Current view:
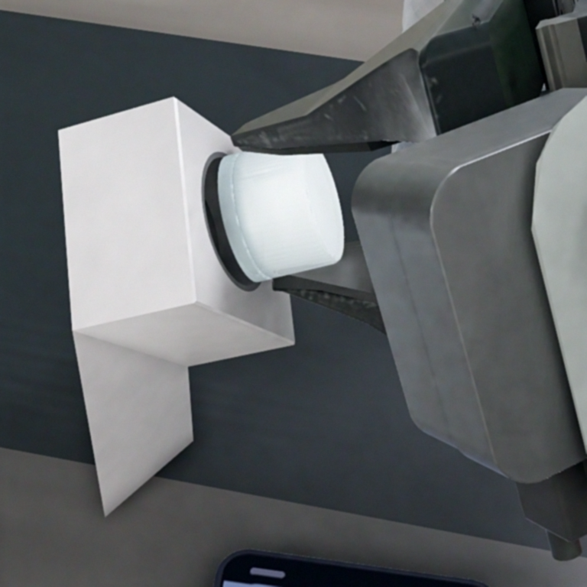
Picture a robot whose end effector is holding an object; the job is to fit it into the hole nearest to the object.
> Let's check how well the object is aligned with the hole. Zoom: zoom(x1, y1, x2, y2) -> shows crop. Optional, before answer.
zoom(110, 100, 360, 350)
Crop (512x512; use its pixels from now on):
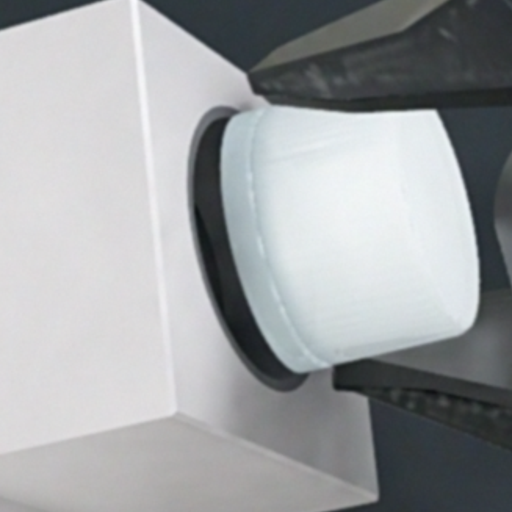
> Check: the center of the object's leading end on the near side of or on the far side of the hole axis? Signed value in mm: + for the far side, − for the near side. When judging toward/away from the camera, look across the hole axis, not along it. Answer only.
-2
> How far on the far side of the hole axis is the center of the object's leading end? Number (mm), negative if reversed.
-2
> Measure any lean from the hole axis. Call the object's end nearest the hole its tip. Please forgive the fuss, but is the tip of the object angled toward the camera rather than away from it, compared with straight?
Yes
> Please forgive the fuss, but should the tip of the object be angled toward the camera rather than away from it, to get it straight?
No
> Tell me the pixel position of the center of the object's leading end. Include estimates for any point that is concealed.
(273, 243)
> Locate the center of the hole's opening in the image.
(256, 248)
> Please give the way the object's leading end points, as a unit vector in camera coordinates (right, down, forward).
[-0.94, 0.21, 0.27]
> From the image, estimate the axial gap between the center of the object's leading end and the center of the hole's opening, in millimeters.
3
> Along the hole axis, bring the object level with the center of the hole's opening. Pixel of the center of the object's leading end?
(250, 249)
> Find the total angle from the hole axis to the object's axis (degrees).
4.9
